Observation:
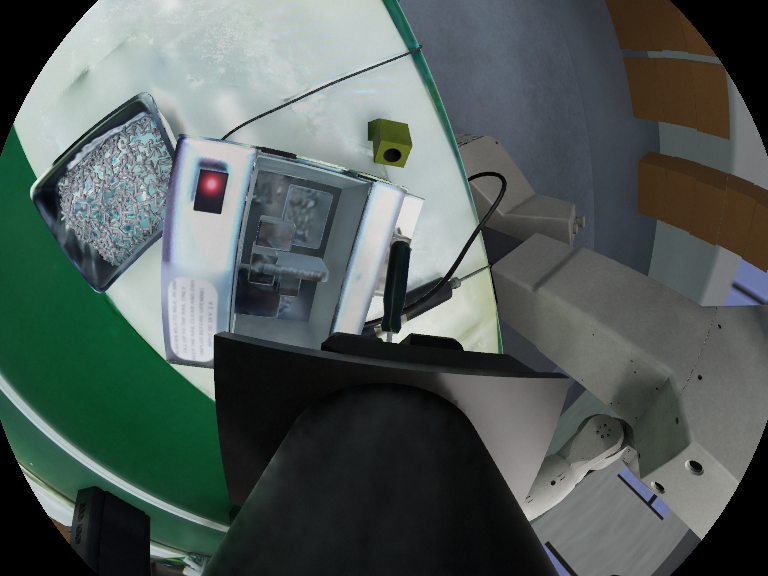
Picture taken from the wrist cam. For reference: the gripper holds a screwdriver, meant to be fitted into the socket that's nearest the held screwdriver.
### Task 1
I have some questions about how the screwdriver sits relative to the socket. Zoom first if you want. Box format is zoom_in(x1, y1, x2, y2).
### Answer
zoom_in(270, 100, 490, 320)
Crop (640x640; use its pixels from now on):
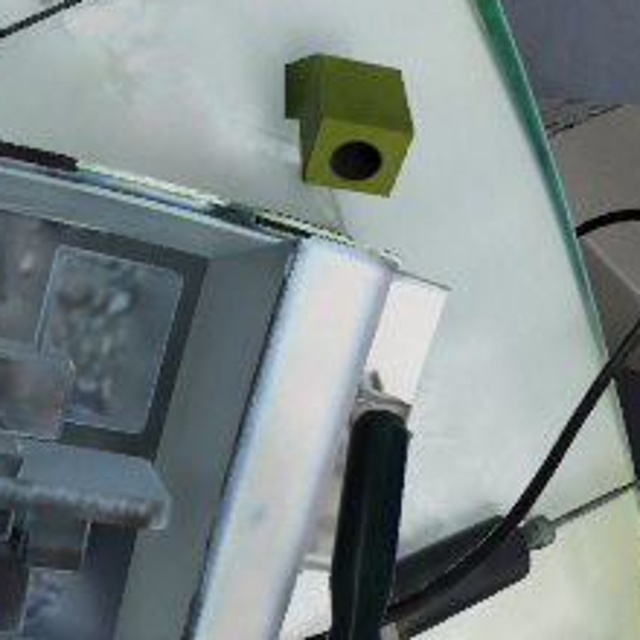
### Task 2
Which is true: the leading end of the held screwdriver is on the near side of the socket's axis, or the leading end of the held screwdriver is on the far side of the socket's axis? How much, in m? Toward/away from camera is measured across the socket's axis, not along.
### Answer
0.0031 m to the far side
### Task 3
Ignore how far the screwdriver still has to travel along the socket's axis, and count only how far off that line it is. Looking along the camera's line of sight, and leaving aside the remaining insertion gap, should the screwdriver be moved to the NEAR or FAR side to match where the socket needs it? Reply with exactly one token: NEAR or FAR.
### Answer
NEAR
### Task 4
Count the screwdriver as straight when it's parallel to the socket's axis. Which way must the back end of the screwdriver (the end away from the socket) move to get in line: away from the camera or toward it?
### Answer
Toward it
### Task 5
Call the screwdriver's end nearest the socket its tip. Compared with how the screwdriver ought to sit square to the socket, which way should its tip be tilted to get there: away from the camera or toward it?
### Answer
Away from the camera
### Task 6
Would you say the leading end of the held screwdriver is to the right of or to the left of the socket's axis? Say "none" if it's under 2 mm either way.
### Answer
none
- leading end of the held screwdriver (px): (381, 415)
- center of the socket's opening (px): (356, 161)
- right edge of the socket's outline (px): (381, 159)
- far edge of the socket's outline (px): (358, 180)
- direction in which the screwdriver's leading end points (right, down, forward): [0.13, -0.95, 0.29]
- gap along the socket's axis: 0.0903 m
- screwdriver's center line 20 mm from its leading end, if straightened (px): (388, 491)
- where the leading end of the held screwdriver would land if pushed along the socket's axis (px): (355, 169)
